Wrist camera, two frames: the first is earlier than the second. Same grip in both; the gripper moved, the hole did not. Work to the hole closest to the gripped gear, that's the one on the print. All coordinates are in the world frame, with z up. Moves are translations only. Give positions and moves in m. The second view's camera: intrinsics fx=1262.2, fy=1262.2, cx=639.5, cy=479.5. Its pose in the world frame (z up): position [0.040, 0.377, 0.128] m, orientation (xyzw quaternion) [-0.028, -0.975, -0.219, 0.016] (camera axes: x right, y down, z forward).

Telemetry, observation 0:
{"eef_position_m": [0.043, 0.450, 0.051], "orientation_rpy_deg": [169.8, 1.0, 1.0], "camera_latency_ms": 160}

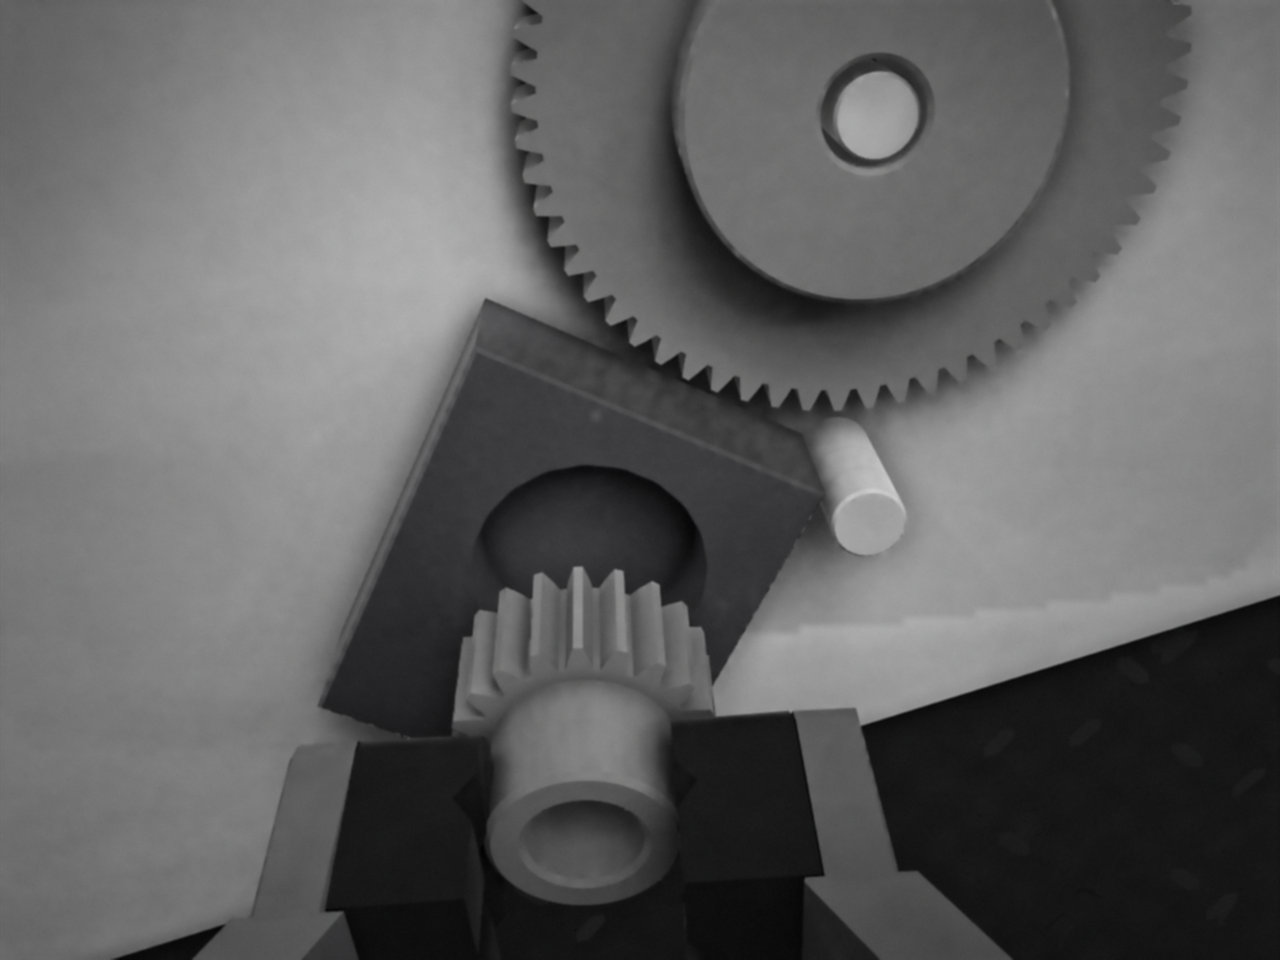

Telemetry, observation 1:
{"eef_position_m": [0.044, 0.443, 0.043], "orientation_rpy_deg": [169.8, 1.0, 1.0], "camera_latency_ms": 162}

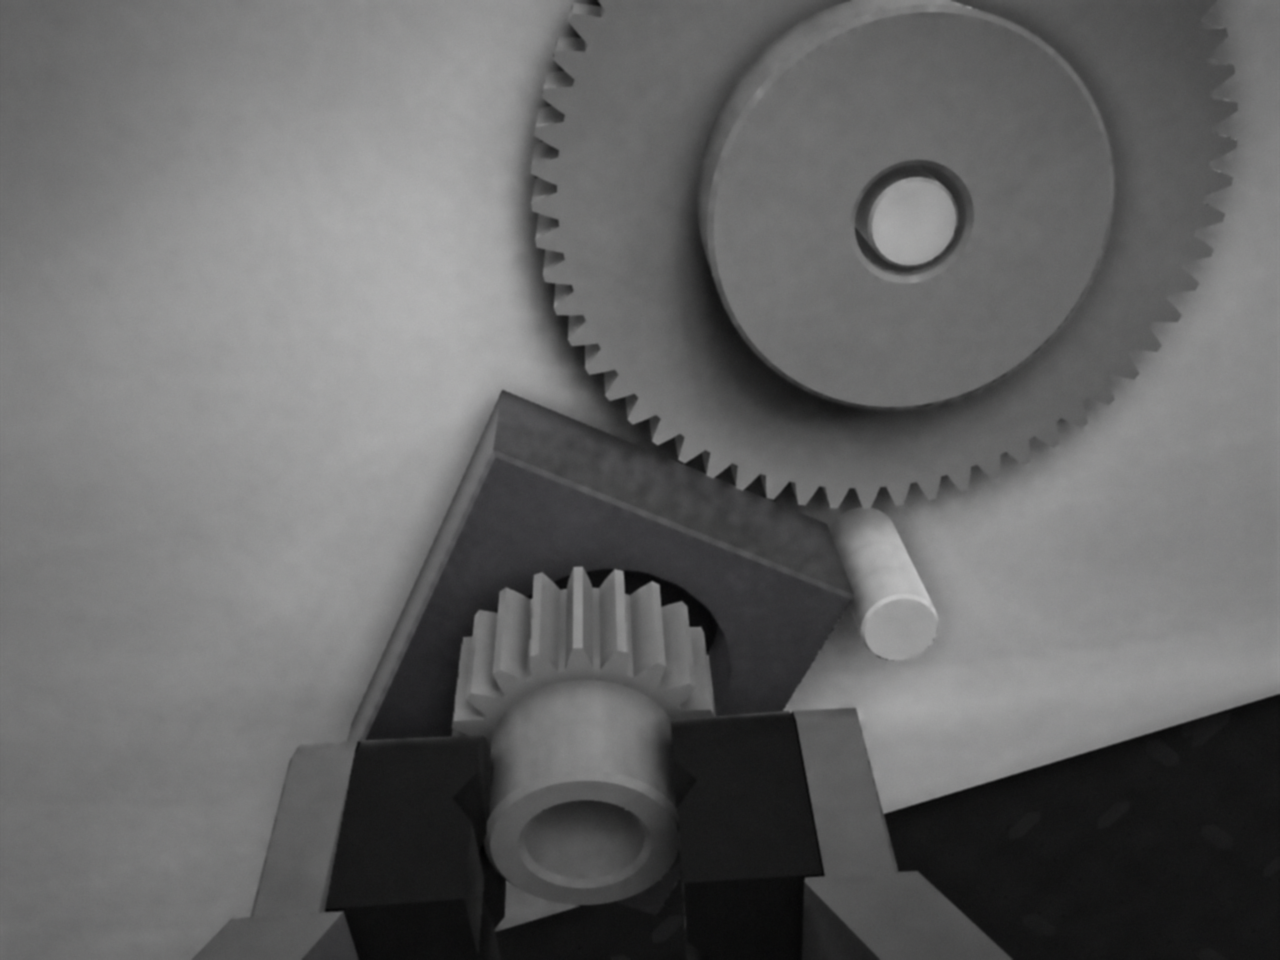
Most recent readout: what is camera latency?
162 ms
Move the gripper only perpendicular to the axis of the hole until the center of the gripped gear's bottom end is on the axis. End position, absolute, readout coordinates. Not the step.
[0.042, 0.450, 0.043]
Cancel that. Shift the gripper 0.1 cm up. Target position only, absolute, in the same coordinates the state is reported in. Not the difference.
[0.044, 0.443, 0.044]
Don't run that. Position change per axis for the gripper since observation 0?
[0.001, -0.007, -0.008]
